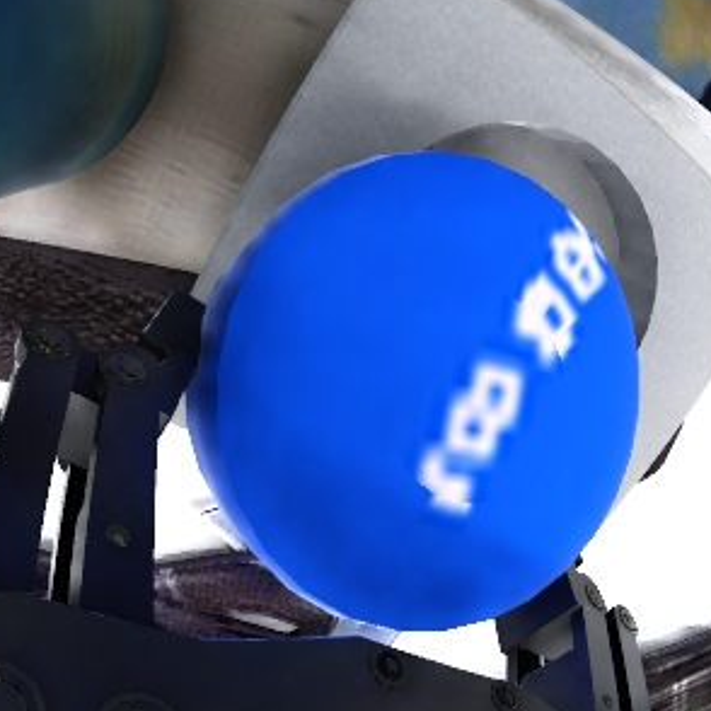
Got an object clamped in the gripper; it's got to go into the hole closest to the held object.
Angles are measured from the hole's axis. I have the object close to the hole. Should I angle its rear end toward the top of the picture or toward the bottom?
Bottom
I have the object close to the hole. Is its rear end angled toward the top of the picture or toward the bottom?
Top
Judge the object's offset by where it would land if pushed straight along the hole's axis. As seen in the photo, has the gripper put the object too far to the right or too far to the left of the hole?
It has put it too far to the left.
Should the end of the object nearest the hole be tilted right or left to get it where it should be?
right
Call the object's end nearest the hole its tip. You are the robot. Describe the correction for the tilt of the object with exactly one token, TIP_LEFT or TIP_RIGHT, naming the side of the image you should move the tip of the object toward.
TIP_RIGHT
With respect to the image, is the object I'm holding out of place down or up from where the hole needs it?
down
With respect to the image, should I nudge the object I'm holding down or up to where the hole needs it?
up
